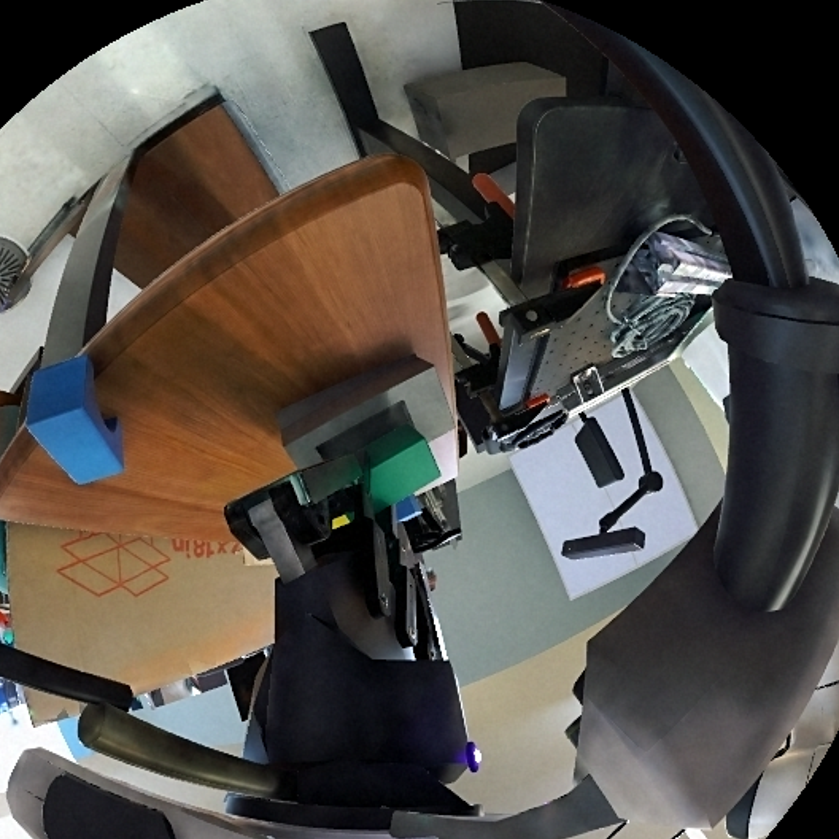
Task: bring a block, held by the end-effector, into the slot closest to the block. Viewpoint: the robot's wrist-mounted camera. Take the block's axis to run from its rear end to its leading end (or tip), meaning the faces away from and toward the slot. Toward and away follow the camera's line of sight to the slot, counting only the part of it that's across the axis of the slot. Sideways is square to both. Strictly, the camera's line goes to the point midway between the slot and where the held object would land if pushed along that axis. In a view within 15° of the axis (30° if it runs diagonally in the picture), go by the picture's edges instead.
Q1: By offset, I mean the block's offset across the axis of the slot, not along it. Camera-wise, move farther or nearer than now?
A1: Nearer
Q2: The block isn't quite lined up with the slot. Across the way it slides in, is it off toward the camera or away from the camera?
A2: away
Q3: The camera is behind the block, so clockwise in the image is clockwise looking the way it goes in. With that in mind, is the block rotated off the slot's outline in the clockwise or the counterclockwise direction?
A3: It's rotated off in the counterclockwise direction.
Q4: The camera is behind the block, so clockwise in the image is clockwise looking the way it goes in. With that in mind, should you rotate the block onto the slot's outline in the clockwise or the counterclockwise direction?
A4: Rotate it in the clockwise direction.
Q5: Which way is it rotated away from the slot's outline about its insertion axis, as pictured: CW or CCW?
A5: CCW
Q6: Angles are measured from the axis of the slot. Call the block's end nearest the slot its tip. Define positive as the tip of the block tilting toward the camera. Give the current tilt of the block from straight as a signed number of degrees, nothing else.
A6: -4
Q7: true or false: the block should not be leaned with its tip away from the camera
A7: true
